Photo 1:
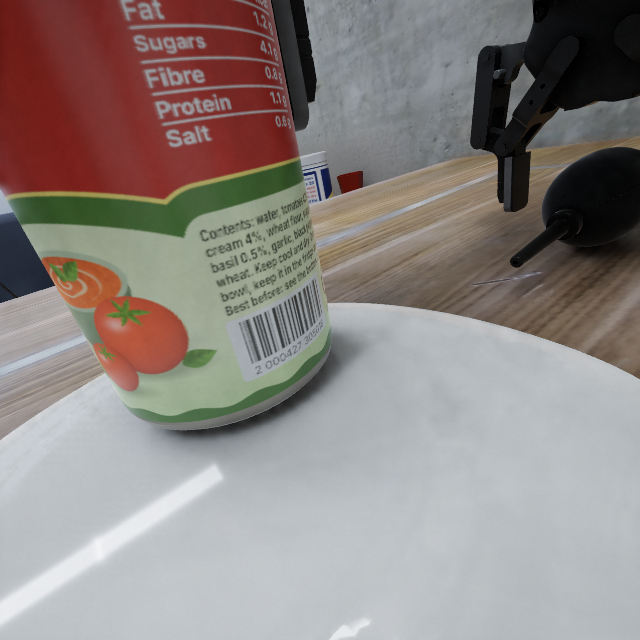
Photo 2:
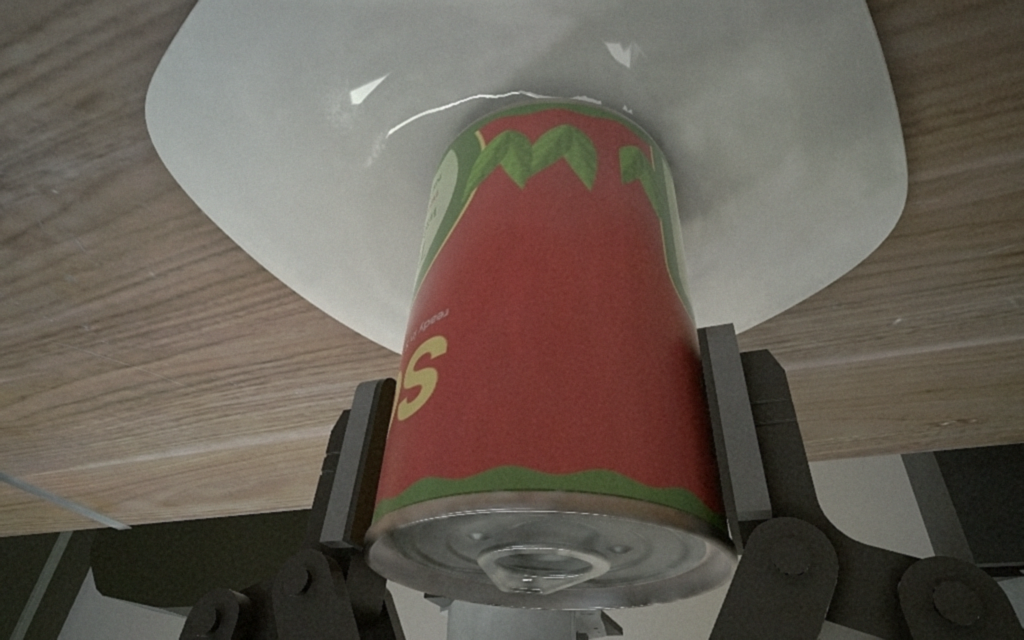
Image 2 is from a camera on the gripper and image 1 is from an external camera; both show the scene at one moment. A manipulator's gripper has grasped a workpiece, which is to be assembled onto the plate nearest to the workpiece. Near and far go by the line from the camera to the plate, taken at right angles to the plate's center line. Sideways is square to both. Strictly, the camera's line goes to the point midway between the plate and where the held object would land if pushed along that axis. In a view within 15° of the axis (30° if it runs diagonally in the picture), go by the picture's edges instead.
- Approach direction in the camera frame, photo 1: [0.20, 0.88, 0.44]
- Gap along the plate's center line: 3.8 mm
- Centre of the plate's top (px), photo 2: (527, 243)
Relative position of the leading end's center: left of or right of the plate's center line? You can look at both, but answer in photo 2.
Right
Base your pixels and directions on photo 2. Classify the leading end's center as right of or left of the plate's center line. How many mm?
Right, 6.4 mm
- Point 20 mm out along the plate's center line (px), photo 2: (523, 291)
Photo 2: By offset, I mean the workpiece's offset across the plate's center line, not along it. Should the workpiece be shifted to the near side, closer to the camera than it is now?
No
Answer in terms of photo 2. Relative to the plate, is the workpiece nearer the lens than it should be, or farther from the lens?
Nearer
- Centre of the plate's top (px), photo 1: (217, 422)
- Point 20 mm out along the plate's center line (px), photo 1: (189, 361)
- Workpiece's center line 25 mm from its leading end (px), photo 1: (210, 289)
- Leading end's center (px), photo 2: (551, 194)
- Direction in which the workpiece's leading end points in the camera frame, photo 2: [0.05, -0.81, 0.59]
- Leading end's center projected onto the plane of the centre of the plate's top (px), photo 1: (238, 369)
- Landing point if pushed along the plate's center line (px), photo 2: (551, 185)
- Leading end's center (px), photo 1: (234, 359)
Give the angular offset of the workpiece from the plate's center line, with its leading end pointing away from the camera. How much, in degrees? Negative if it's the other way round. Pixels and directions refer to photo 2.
-1
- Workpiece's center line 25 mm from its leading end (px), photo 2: (550, 260)
